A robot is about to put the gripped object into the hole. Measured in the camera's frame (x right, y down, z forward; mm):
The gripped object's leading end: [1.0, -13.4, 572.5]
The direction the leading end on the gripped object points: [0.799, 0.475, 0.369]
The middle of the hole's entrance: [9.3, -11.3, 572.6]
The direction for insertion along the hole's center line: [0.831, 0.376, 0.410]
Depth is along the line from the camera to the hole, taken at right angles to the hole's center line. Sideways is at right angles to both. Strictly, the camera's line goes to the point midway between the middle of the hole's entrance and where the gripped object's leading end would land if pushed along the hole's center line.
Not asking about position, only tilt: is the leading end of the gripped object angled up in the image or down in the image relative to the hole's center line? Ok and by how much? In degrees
down, 6°
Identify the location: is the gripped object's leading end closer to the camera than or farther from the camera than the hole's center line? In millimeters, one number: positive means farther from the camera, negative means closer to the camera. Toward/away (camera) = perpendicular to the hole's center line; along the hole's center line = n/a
3.4
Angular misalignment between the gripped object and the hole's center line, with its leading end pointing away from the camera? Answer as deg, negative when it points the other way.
-3
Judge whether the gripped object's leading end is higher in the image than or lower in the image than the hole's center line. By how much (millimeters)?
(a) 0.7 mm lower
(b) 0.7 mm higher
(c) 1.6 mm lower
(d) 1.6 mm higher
c
